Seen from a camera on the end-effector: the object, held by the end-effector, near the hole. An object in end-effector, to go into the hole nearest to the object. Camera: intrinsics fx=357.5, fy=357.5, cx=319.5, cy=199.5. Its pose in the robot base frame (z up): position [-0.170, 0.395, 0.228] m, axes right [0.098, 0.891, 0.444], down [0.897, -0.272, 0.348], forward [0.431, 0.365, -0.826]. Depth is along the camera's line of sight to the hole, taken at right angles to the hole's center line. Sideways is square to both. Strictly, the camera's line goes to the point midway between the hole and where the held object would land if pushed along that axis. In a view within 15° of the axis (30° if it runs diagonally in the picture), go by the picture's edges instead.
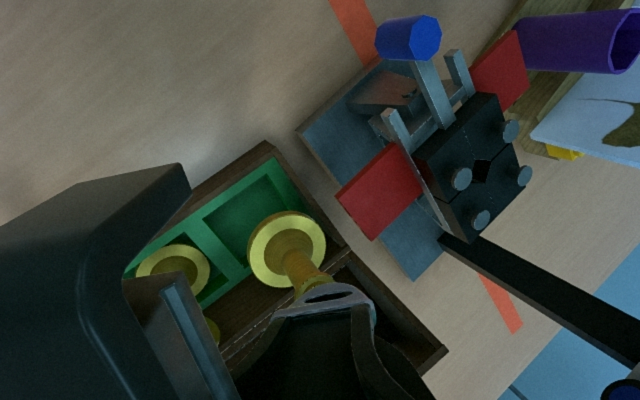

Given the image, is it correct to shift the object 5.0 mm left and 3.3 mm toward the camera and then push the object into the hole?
Not yet. Swing the object's back end 3 degrees right and 6 degrees away from the camera, pivoting on its leading end. Then make that move, and guide it straight in.
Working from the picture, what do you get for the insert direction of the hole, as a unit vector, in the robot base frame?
[0.00, 0.00, -1.00]
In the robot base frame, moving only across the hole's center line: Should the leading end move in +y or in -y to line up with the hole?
-y
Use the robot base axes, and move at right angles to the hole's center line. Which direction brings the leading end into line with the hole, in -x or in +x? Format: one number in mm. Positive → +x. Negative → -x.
-1.1
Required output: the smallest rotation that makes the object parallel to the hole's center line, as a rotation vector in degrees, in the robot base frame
[-5, 4, 0]
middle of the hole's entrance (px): (255, 222)
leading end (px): (285, 247)
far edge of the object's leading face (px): (305, 273)
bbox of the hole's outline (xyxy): [201, 172, 301, 269]
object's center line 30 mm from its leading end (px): (304, 276)
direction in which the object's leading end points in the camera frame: [-0.36, -0.30, 0.88]
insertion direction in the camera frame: [-0.44, -0.35, 0.83]
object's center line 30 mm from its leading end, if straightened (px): (310, 278)
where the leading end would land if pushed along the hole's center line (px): (265, 221)
